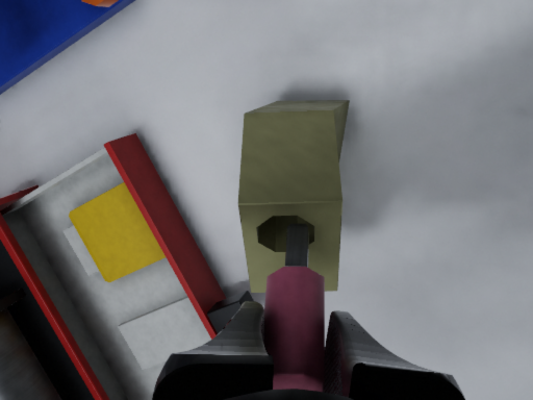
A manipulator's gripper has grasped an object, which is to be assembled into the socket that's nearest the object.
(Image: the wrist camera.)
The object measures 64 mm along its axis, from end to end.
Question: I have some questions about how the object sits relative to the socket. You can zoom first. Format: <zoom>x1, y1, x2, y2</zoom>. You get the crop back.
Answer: <zoom>110, 90, 420, 400</zoom>
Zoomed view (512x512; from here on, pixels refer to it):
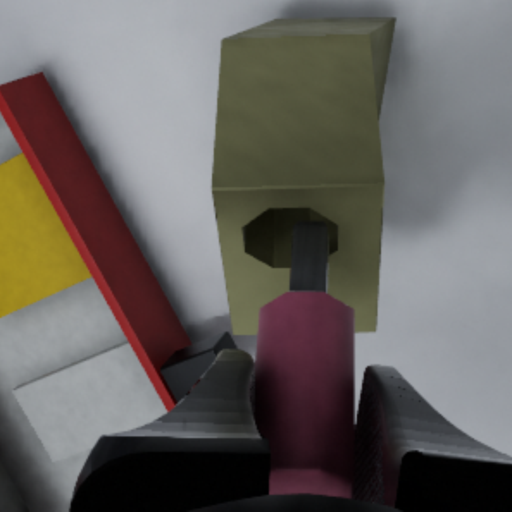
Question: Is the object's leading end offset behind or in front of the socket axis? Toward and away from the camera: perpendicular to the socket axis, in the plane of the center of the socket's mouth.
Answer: In front
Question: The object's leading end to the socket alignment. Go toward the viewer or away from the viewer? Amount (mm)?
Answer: 4.1 mm away
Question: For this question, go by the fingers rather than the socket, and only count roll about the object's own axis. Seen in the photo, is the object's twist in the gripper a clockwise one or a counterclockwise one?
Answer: It's a counterclockwise twist.
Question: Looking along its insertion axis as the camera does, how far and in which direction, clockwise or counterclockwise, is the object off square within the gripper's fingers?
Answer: It's 7° counterclockwise off square in the fingers.
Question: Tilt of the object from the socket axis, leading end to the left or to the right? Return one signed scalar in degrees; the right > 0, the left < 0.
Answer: 3
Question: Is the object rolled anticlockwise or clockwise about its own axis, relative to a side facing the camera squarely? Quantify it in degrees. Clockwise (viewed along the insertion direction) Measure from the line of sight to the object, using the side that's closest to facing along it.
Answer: 4° anticlockwise
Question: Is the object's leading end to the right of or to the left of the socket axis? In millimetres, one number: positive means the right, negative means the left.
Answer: 4.9
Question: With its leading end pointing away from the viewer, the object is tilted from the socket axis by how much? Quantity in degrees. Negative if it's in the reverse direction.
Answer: -1
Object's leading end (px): (311, 228)
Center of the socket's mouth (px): (290, 238)
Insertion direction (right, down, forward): [0.02, -0.73, 0.68]
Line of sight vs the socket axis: 51°
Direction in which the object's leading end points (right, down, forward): [0.07, -0.75, 0.66]
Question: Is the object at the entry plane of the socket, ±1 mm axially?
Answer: Yes
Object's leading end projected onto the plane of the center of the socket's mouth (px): (311, 227)
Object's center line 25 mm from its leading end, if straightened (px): (313, 317)
